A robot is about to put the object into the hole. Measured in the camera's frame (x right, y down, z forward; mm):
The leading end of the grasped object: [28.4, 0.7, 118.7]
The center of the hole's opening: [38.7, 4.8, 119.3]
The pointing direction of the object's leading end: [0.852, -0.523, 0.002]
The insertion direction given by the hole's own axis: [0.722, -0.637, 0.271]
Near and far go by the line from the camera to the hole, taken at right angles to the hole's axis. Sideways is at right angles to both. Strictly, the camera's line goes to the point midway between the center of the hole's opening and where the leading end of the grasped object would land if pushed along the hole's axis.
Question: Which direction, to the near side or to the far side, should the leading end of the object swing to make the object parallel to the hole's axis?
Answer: far side

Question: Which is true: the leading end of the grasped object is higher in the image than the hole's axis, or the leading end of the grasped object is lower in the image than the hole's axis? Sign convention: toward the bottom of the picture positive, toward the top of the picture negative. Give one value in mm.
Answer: -9.8

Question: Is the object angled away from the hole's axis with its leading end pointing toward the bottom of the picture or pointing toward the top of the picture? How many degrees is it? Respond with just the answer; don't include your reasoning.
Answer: down, 13.1 degrees
